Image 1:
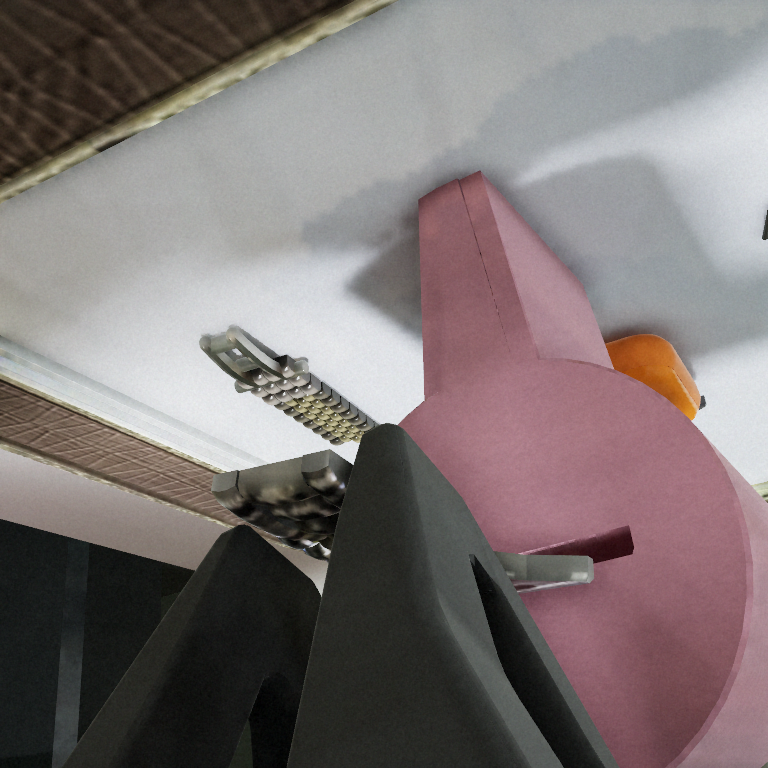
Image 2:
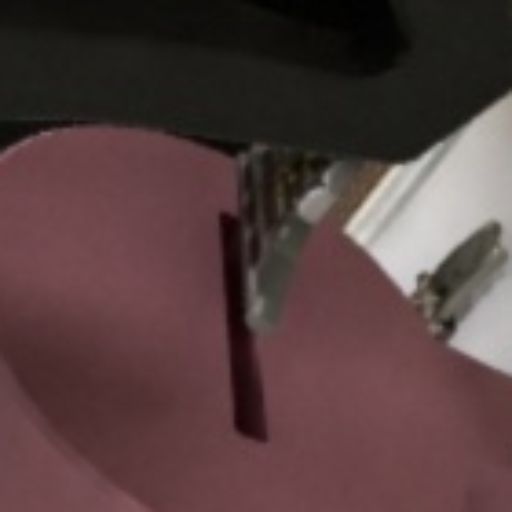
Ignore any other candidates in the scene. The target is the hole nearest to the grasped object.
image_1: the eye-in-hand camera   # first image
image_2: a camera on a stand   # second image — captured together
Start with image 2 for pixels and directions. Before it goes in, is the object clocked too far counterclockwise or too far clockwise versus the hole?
clockwise
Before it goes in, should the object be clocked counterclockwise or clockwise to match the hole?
counterclockwise
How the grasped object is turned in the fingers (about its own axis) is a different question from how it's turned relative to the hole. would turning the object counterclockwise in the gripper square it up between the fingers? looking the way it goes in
yes
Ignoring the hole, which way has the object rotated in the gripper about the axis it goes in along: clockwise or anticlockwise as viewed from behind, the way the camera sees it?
clockwise
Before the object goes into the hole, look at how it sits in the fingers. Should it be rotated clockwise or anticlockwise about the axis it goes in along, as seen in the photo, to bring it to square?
It should be rotated anticlockwise.
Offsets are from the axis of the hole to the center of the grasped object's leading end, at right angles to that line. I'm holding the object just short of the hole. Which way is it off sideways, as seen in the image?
Left.
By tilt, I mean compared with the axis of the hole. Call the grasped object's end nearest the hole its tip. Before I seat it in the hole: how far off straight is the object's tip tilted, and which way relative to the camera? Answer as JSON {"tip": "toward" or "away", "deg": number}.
{"tip": "toward", "deg": 7}
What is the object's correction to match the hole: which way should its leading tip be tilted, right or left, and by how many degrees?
Right, 5 degrees
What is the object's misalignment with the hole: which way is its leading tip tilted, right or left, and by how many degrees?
Left, 5 degrees
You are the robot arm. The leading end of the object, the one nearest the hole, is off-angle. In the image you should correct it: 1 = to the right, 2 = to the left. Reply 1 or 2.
1
